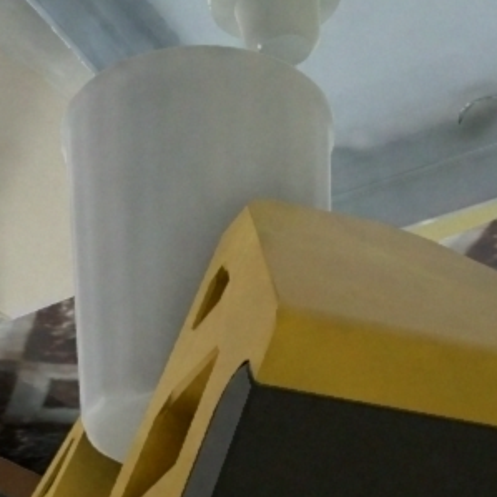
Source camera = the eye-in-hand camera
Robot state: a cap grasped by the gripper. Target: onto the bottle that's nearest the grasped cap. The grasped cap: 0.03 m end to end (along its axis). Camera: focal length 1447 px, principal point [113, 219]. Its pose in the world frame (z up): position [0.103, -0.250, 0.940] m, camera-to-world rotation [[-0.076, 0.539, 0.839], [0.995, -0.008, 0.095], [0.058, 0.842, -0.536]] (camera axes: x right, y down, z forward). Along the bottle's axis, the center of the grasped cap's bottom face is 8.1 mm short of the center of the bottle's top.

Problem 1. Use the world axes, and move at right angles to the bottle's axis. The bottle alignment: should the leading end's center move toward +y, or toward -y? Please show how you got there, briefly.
Move to the right ≈ 9.0 mm, along [-0.23, 0.97, 0.00]
Move further from the camera ≈ 1.2 mm, along [0.97, 0.23, 0.00]
y: 9.0 × 0.97 + 1.2 × 0.23 = 9.0 mm
=> +y

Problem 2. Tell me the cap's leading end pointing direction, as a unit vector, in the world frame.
[-0.02, 0.06, -1.00]

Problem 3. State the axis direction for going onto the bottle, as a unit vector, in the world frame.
[0.00, 0.00, -1.00]

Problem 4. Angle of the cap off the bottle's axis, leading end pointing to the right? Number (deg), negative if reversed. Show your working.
Leading end at [196, 127]
10 mm back along its center line: [200, 220]
If it were straight, that would be at [206, 220]
The difference has a component of 7.0 px to the left
At about 11.44 px/mm, that's 7.0 / 11.44 = 0.6 mm
Its back end leans asin(0.6 / 10) = 3° that way, so its leading end points to the right
=> 3

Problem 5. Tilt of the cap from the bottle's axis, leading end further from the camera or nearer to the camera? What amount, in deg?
0 degrees

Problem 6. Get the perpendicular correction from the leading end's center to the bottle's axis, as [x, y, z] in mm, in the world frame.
[-0.9, 9.0, 0.0]

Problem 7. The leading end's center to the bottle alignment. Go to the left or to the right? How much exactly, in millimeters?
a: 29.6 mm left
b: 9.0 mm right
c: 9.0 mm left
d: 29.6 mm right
b

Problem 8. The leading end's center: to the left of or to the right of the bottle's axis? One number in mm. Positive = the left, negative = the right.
9.0

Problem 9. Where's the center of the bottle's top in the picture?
[284, 51]

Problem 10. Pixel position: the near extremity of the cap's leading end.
[181, 42]

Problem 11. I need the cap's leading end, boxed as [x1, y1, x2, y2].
[60, 41, 332, 200]

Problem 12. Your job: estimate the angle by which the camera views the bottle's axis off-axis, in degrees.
52

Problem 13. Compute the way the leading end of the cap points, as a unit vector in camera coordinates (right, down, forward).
[0.00, -0.85, 0.53]
